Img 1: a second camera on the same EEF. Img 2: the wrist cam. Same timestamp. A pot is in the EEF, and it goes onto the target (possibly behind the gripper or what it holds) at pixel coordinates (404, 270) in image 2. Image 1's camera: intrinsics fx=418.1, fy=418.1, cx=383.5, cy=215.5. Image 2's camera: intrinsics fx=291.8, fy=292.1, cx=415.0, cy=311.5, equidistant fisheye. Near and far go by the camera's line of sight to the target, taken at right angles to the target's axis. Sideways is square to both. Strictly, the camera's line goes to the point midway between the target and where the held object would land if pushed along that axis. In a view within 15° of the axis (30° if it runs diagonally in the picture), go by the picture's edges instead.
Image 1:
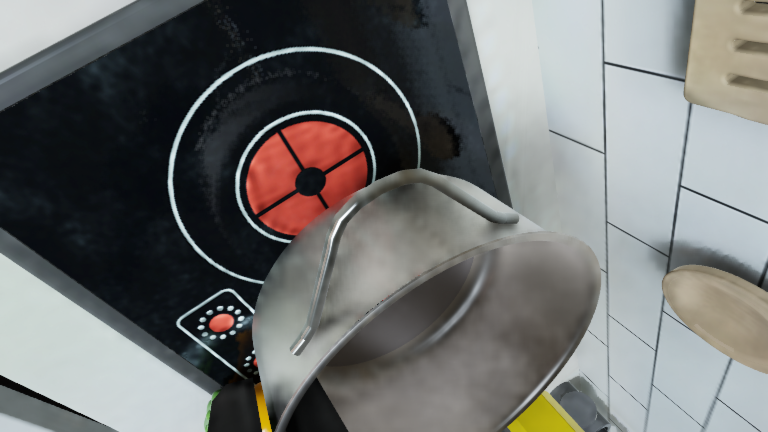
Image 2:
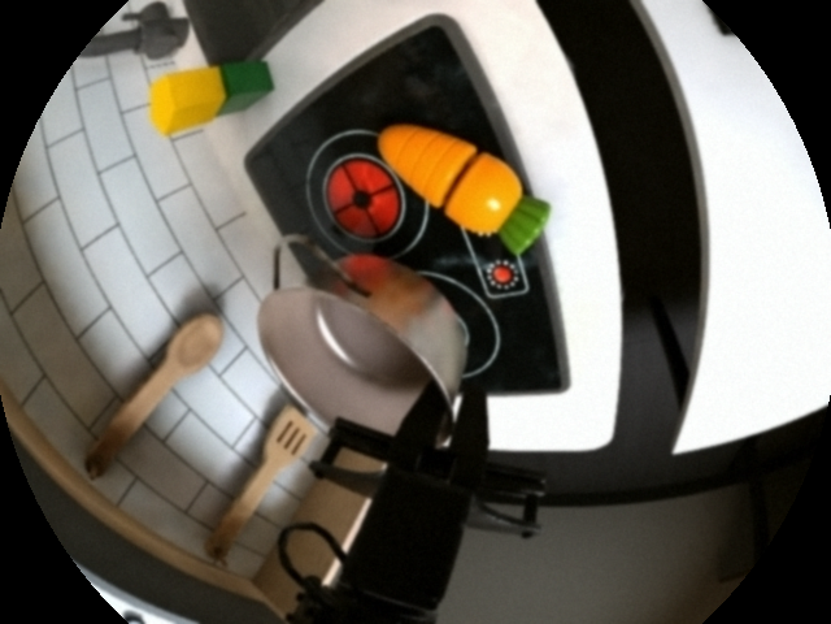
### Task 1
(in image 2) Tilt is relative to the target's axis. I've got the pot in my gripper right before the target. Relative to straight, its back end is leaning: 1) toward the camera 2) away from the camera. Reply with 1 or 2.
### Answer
1
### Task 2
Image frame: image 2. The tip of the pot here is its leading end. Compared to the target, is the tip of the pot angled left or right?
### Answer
Right.
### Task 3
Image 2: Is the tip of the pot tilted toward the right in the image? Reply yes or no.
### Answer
yes
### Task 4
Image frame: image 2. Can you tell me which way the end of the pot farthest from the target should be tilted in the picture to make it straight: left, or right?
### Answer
Right
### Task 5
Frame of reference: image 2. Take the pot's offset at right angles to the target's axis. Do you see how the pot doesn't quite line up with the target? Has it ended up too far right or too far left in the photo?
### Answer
It's ended up too far right.
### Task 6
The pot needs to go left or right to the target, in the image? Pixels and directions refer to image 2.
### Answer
Left
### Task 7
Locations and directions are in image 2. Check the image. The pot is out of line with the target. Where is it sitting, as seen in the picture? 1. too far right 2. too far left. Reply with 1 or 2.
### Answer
1
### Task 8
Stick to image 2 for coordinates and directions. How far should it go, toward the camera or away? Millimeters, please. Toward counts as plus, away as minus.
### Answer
+15.8 mm
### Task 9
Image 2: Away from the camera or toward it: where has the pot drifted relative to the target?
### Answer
Away from it
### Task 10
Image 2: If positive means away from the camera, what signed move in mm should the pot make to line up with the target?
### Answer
-15.8 mm
